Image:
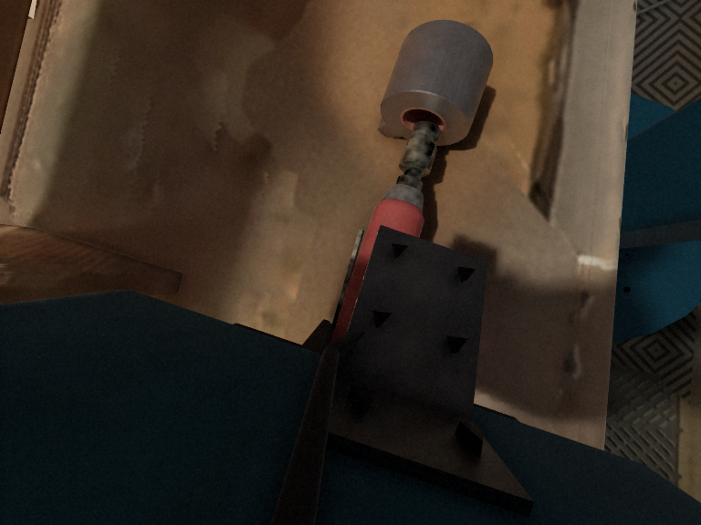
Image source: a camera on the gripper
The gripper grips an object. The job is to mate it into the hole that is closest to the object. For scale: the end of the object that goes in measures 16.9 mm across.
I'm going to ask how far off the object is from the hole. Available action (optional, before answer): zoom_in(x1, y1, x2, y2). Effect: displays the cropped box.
zoom_in(340, 70, 510, 240)
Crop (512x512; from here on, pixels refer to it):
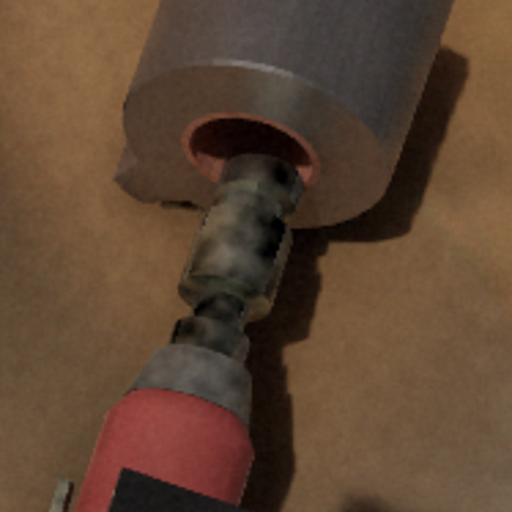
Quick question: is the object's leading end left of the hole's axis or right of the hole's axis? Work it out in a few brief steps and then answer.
Leading end at [263, 175], hole at [249, 157]
Gap along the axis ≈ 1.8 mm
Pushed straight in, it lands at [267, 165]
Its miss has a component of 19.2 px right
Scale that way ≈ 5.58 px/mm
Offset = 19.2 / 5.58 = 3.4 mm
Final answer: right
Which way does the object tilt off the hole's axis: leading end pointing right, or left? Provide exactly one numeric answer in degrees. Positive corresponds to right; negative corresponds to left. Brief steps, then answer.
Leading end at [263, 175]
50 mm back along its center line: [178, 436]
If it were straight, that would be at [170, 439]
The difference has a component of 7.0 px right
At about 5.59 px/mm, that's 7.0 / 5.59 = 1.3 mm
Its rear end leans asin(1.3 / 50) = 1° that way, so its leading end points left
Final answer: -1
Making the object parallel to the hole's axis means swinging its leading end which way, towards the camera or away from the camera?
towards
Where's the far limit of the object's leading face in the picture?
[255, 198]
